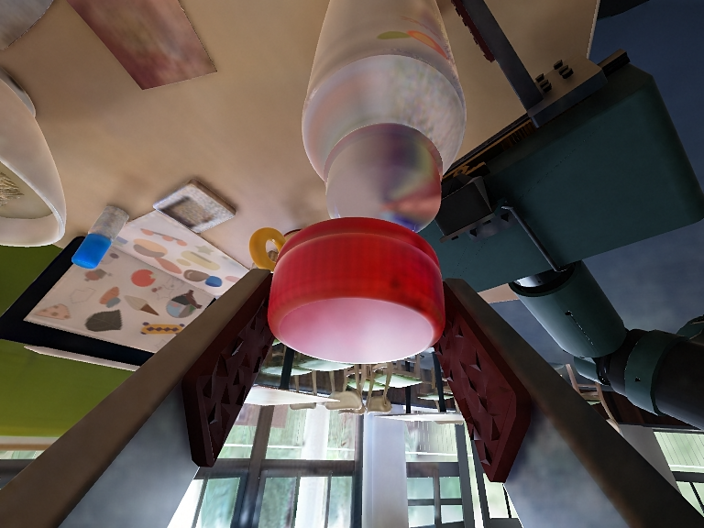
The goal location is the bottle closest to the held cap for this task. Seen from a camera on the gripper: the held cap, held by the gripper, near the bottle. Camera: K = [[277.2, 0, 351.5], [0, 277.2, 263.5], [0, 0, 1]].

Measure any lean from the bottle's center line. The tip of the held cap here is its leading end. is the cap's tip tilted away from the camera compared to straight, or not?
yes
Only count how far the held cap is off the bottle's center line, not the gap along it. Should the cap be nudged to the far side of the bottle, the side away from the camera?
Yes
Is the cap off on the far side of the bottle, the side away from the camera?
No
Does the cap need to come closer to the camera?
No.
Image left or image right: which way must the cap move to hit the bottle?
Image right
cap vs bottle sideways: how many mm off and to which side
7 mm, left
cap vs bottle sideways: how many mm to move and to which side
7 mm, right
